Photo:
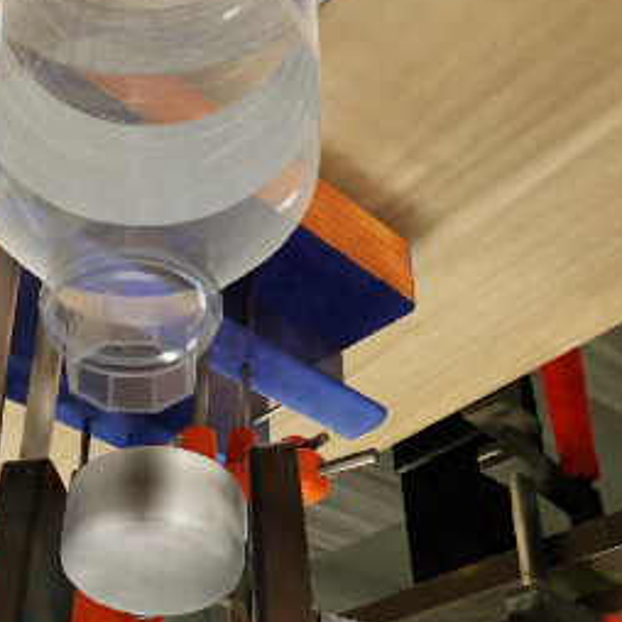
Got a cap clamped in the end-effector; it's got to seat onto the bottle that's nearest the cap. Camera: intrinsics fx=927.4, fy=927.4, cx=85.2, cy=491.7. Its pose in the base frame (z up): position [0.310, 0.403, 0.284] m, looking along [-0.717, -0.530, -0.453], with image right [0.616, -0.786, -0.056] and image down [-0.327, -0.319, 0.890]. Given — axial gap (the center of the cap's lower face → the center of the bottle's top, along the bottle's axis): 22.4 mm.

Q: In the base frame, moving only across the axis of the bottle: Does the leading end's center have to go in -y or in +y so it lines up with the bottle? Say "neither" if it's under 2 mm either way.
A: +y
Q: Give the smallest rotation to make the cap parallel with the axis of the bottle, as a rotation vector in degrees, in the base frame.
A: [8, -6, 0]
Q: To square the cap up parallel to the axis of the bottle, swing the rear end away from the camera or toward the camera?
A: Away
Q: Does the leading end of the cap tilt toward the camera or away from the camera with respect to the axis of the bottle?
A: Away
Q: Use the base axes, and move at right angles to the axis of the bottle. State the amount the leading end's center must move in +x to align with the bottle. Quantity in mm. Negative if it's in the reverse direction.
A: -3.0
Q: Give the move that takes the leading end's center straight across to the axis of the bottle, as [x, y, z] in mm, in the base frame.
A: [-3.0, 3.0, 0.0]
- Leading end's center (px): (155, 504)
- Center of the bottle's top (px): (131, 378)
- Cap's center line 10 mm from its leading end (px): (151, 561)
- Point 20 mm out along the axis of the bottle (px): (127, 490)
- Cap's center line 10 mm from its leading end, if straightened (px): (153, 567)
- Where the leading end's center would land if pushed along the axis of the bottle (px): (158, 378)
